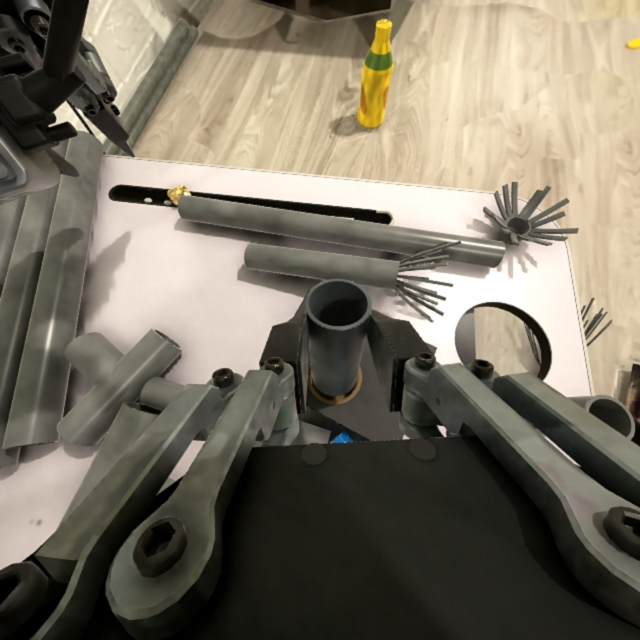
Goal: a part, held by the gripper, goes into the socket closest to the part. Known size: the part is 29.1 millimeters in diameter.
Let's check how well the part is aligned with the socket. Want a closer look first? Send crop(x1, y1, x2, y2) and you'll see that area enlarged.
crop(250, 270, 400, 420)
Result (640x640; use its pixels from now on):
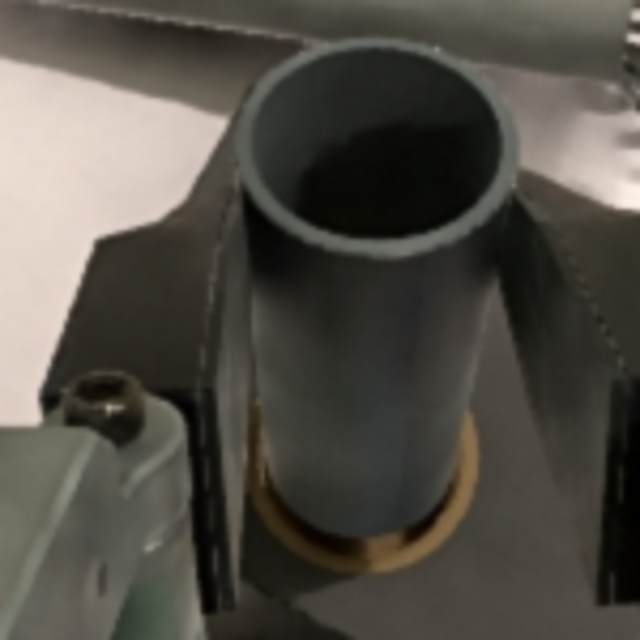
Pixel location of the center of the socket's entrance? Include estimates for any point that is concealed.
(360, 450)
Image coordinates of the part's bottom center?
(360, 445)
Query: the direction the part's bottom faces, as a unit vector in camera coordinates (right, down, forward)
[0.02, 0.59, 0.81]
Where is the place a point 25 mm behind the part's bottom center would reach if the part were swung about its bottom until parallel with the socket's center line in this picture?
(364, 419)
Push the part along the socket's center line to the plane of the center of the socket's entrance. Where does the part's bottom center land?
(359, 452)
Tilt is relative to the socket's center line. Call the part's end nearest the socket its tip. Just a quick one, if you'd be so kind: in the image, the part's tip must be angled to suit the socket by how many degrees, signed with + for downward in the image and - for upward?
-17°
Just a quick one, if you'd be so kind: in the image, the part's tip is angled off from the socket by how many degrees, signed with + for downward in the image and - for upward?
+17°
